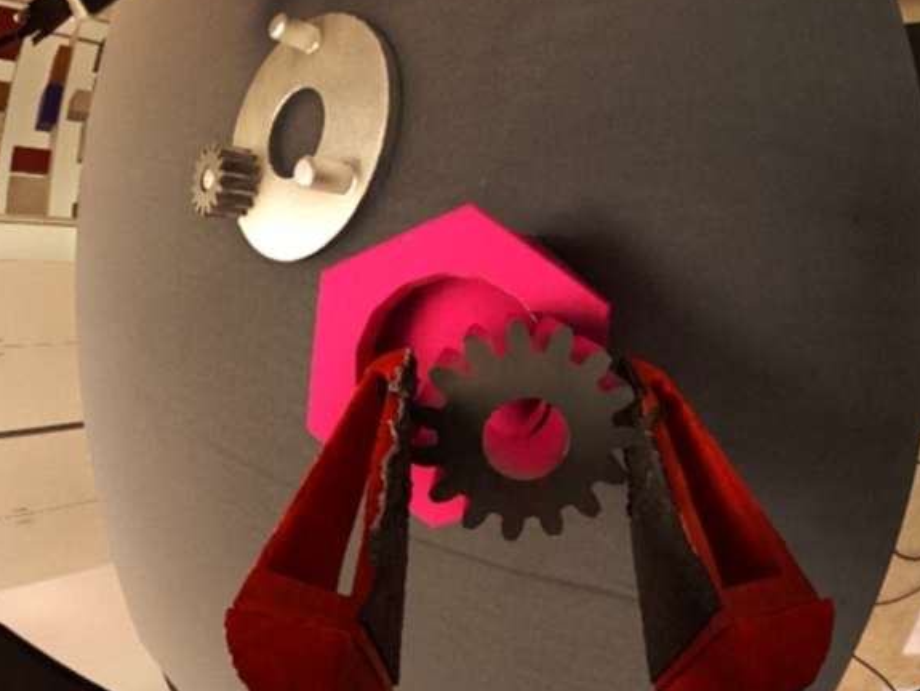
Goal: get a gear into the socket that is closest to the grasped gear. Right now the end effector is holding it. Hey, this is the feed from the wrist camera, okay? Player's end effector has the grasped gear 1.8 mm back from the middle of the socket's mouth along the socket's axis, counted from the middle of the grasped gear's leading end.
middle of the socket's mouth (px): (450, 373)
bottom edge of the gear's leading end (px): (516, 490)
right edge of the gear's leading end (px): (609, 403)
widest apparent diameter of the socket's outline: 199 px
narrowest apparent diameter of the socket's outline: 193 px
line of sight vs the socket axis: 11.1 degrees
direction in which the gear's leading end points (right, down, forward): [0.02, 0.01, 1.00]
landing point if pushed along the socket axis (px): (517, 403)
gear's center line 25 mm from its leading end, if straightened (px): (517, 433)
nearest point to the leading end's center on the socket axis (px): (449, 374)

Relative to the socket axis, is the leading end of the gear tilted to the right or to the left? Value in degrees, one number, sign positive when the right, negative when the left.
-3.5

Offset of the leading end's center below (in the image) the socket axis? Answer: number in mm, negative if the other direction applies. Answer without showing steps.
7.0
